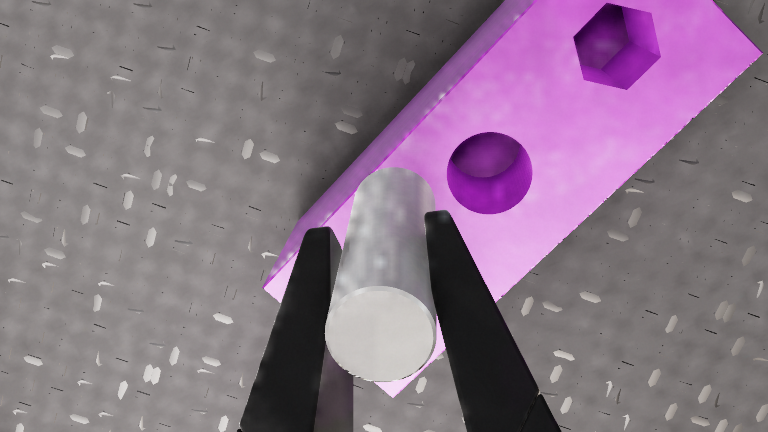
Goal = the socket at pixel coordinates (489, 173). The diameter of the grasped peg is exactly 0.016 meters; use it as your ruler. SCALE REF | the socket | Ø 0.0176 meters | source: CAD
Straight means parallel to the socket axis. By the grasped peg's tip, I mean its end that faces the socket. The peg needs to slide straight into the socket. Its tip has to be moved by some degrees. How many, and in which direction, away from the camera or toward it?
6 degrees, away from the camera.
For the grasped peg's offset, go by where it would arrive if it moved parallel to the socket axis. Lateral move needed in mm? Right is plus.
19.0 mm
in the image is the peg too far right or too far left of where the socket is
too far left
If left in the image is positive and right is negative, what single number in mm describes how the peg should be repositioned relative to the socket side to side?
-19.0 mm
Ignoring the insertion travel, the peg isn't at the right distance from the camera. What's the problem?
It's too far from the camera.
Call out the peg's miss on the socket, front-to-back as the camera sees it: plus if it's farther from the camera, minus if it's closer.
+3.5 mm
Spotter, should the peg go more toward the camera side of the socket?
Yes
